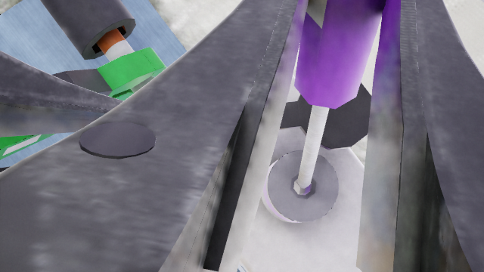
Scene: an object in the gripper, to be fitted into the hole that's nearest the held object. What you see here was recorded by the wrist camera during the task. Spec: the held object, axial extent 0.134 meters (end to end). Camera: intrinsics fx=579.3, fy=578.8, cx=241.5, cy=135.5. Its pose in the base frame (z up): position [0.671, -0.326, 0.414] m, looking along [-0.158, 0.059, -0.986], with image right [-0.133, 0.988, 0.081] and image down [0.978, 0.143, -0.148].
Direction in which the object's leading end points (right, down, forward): [0.00, 0.48, 0.88]
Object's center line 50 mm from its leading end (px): x=318, y=119
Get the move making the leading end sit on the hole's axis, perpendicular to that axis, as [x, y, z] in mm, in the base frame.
[-0.1, 0.5, 0.0]
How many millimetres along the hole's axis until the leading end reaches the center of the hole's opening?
Hard to tell when looking along the axis: probably 0 to 14 mm. A side view would help.
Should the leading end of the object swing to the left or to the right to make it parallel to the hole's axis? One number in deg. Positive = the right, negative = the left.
-4
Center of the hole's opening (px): x=303, y=185
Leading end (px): x=303, y=185
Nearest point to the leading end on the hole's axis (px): x=304, y=185
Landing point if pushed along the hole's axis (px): x=302, y=185
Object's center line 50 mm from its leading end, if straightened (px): x=334, y=174
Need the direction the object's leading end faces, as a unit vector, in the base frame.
[0.33, 0.12, -0.94]
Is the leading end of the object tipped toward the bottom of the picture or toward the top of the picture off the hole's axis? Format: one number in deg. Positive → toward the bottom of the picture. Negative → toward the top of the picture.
20
